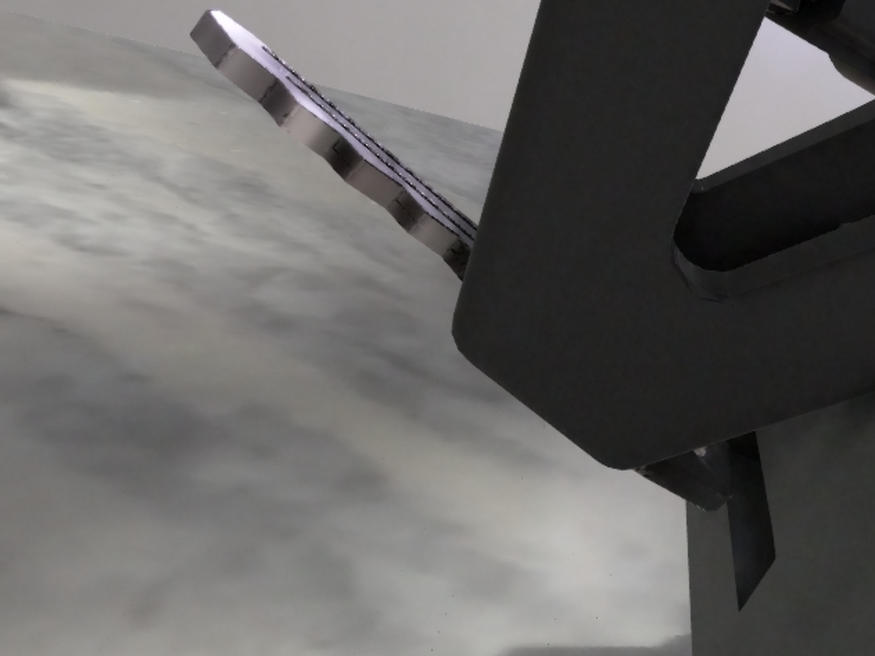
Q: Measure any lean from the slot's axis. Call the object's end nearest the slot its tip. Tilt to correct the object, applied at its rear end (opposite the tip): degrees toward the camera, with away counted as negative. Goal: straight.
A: -7.0°
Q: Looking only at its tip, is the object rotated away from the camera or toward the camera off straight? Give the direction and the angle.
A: Away from the camera, 7.0°
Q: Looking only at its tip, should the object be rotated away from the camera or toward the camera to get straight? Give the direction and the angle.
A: Toward the camera, 7.0°
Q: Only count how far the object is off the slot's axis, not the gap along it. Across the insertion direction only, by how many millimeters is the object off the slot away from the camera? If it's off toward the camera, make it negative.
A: +2.8 mm
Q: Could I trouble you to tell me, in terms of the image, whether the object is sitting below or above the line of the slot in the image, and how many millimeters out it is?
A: Above, 1.4 mm
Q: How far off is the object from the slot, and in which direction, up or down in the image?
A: 1.4 mm up
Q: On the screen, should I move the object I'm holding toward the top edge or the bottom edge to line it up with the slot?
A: bottom
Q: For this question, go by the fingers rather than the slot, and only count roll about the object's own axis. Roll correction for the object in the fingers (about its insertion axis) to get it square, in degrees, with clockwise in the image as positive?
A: -1.7°
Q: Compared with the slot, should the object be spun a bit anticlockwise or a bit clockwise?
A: clockwise
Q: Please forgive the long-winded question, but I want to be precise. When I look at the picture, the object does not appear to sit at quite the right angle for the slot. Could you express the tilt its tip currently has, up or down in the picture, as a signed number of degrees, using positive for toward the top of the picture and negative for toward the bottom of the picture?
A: -16.2°
